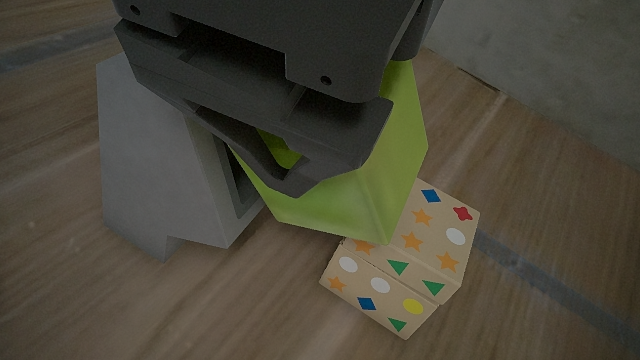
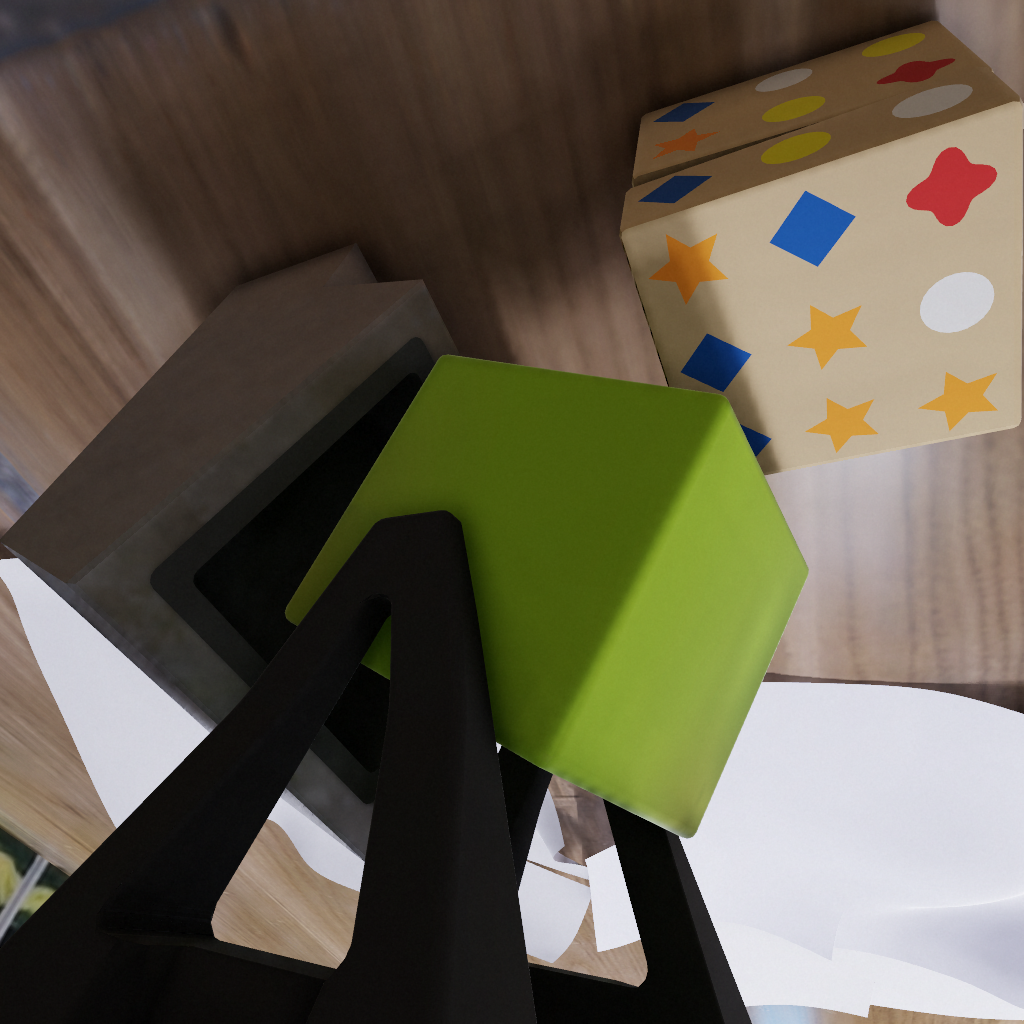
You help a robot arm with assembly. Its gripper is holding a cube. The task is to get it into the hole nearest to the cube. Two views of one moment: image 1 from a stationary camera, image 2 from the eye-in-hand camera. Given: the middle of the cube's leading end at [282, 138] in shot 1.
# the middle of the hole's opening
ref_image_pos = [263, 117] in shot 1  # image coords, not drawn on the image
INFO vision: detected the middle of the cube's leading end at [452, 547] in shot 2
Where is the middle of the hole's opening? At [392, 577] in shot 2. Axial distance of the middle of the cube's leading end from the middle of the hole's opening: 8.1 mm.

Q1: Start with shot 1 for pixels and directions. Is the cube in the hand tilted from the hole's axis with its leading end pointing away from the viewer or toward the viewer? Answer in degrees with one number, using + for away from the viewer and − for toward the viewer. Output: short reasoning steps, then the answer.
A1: Leading end at [282, 138]
50 mm back along its center line: [383, 150]
If it were straight, that would be at [387, 149]
The difference has a component of 3.1 px toward the viewer
At about 0.73 px/mm, that's 3.1 / 0.73 = 4.2 mm
Its tail end leans asin(4.2 / 50) = 5° that way, so its leading end points away from the viewer
Final answer: 5

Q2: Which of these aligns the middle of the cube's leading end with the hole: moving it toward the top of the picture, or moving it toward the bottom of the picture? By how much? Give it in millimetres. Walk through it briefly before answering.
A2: Leading end at [282, 138], hole at [263, 117]
Gap along the axis ≈ 8.1 mm
Pushed straight in, it lands at [267, 137]
Its miss has a component of 19.8 px toward the bottom of the picture
Scale that way ≈ 2.19 px/mm
Offset = 19.8 / 2.19 = 9.0 mm
Final answer: up, 9.0 mm

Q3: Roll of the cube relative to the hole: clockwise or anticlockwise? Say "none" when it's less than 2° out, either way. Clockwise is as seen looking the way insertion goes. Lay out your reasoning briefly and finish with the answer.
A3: Across its leading end, its midline runs from [252, 186] to [309, 97]
Matched to the hole, that would run from [245, 170] to [313, 112]
So it's rolled about 18° anticlockwise
Final answer: anticlockwise

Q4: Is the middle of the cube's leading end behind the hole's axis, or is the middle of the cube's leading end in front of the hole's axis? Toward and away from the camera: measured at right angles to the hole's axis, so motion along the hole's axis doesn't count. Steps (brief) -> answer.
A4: Shot 1: leading end at [282, 138], hole at [263, 117]
Shot 2: leading end at [452, 547], hole at [392, 577]
Let g be the gap along the axis, d the offset away from shot 1's camera, and s the offset downward in shot 1
s ≈ 9.1 mm
In shot 1 it looks 9.5 mm out along the axis: 0.84 g + 0.54 d - 0.01 s = 9.5
In shot 2 it looks -9.2 mm across the axis (down is positive): -0.86 d - 0.52 s = -9.2
Solving: g = 8.1 mm, d = 5.2 mm
Final answer: behind
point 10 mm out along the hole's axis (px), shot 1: [282, 118]
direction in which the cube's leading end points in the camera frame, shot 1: [-0.86, -0.14, 0.49]
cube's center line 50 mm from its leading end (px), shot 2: [671, 631]
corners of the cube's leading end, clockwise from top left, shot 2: [439, 349], [573, 501], [462, 711], [276, 614]
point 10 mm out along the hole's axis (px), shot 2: [425, 588]
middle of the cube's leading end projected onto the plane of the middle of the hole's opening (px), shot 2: [425, 540]
